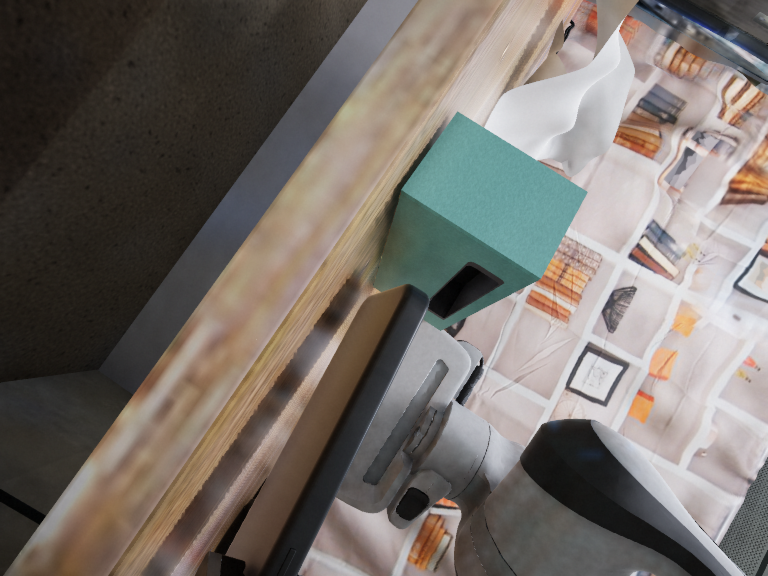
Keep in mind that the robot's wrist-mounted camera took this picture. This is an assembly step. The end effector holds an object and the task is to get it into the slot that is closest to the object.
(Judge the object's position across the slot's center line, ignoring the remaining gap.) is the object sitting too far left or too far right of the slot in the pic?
too far left

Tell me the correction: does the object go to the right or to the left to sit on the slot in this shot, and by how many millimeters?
To the right, 26.4 millimeters

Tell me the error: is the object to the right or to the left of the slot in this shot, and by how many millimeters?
To the left, 26.4 millimeters

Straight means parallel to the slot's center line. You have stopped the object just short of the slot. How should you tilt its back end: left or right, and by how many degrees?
Left, 5.5°

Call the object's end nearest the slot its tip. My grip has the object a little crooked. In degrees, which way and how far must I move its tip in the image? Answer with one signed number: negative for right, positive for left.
-5.5°

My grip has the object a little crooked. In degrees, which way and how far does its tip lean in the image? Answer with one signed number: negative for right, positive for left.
5.5°

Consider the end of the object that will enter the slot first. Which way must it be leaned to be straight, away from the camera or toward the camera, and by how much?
Away from the camera, 2.1°

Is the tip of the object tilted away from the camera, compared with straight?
No

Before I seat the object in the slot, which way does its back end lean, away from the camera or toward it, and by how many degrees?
Away from the camera, by 2.1 degrees.
